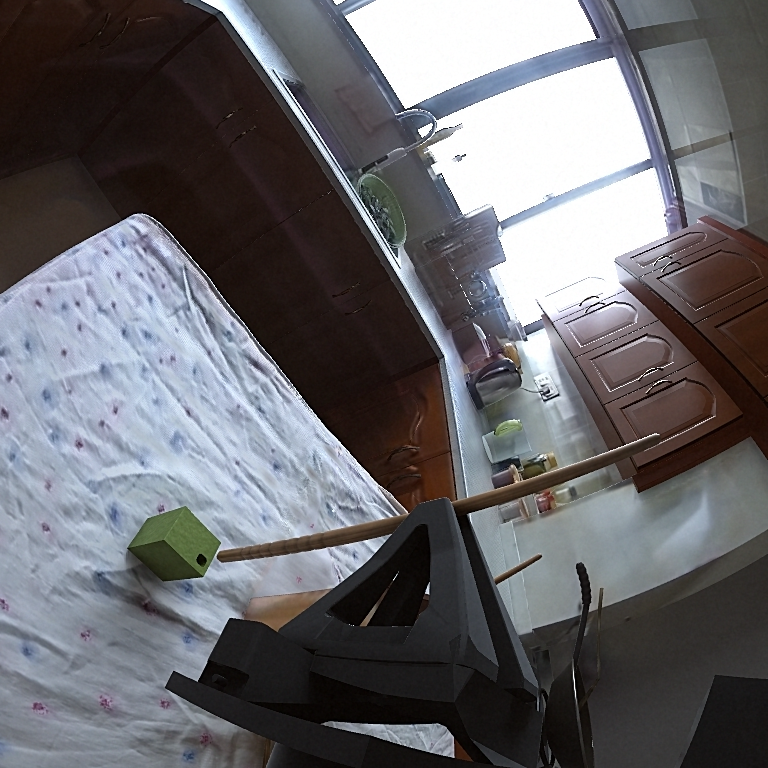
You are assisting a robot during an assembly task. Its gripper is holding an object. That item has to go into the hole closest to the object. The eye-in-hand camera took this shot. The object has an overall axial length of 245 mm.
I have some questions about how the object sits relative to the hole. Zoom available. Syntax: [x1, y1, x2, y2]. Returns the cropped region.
[170, 500, 270, 600]
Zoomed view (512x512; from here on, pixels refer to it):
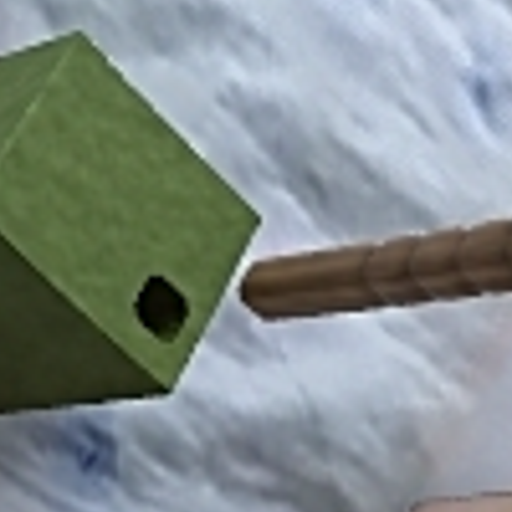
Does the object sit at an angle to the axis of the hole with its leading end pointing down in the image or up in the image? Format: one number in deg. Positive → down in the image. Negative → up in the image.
-2
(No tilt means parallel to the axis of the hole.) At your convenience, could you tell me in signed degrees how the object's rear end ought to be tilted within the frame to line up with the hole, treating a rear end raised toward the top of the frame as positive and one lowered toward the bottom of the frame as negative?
+2°
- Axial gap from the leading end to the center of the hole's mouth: 15.3 mm
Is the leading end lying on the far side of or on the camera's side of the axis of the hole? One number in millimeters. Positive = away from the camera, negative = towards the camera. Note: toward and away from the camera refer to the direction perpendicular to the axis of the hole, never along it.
5.0
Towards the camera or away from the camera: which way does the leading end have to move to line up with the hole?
Towards
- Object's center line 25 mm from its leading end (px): [372, 275]
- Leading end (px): [262, 290]
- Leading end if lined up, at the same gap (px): [233, 295]
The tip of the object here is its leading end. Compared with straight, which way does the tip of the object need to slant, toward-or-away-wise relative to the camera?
Toward the camera
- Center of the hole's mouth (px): [161, 308]
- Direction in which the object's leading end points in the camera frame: [-0.80, 0.38, 0.46]
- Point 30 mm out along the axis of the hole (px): [309, 282]
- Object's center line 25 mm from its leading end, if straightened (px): [394, 265]
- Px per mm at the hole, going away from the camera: 5.9
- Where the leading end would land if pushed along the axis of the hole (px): [190, 303]
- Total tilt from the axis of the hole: 9°
